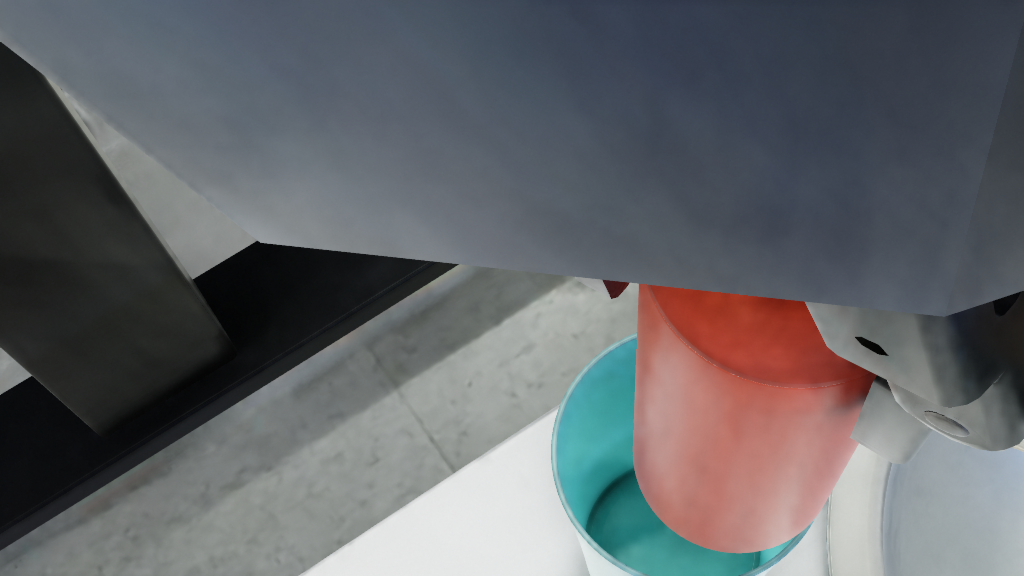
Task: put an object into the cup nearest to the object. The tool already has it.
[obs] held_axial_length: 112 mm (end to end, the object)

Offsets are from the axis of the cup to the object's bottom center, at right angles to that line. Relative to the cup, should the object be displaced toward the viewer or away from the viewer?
Away from the viewer
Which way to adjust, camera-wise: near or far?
Far.
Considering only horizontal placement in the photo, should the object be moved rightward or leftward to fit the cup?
It should be moved leftward.
